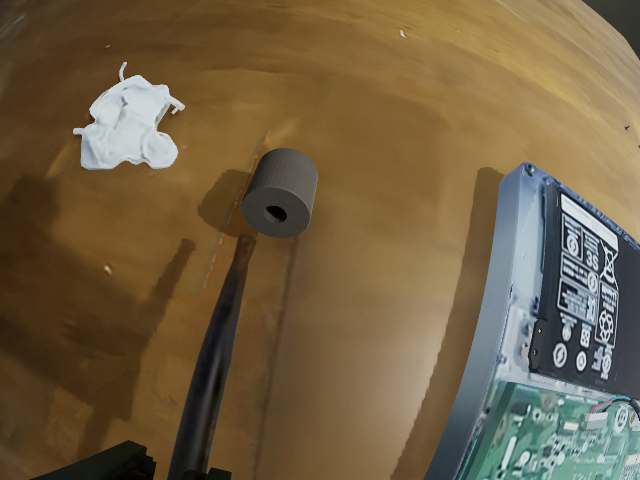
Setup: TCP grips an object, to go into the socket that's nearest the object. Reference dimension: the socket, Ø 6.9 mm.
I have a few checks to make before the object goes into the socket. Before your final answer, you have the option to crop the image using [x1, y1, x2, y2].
[140, 150, 350, 360]
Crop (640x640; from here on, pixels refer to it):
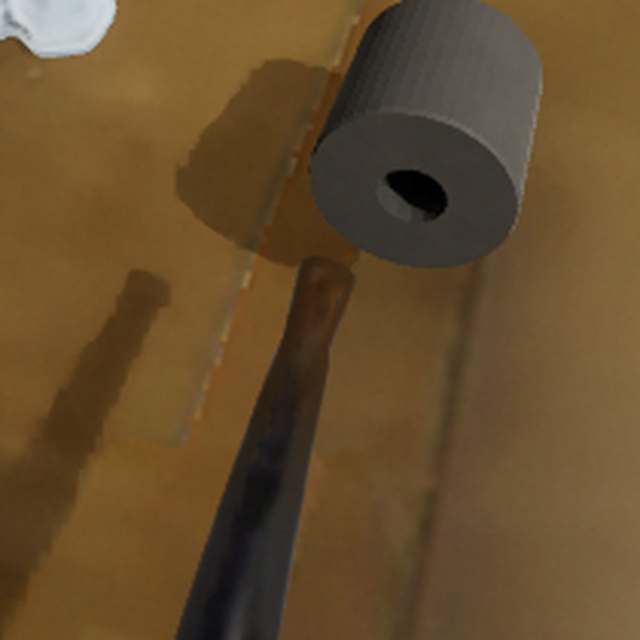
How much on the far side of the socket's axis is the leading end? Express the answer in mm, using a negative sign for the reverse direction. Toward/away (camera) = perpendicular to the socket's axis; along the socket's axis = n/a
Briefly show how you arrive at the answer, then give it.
Leading end at x=326, y=275, socket at x=411, y=196
Gap along the axis ≈ 14.0 mm
Pushed straight in, it lands at x=365, y=163
Its miss has a component of 17.4 px to the near side
Scale that way ≈ 7.45 px/mm
Offset = 17.4 / 7.45 = 2.3 mm
So: -2.3
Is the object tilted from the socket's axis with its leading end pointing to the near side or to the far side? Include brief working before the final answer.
If it were straight, the object would be seen about 52° from end-on
It's seen about 56° from end-on
Its tail end leans 56 - 52 = 4° to the far side, so its leading end points to the near side
So: near side
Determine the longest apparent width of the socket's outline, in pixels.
72 px
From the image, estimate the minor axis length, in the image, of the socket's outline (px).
50 px
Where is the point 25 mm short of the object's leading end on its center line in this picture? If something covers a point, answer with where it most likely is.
x=242, y=553
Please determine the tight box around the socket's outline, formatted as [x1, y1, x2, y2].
[376, 169, 447, 222]
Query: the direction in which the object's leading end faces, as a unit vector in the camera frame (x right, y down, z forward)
[0.12, -0.79, 0.61]
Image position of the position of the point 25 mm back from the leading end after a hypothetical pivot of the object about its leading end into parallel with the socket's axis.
x=242, y=544
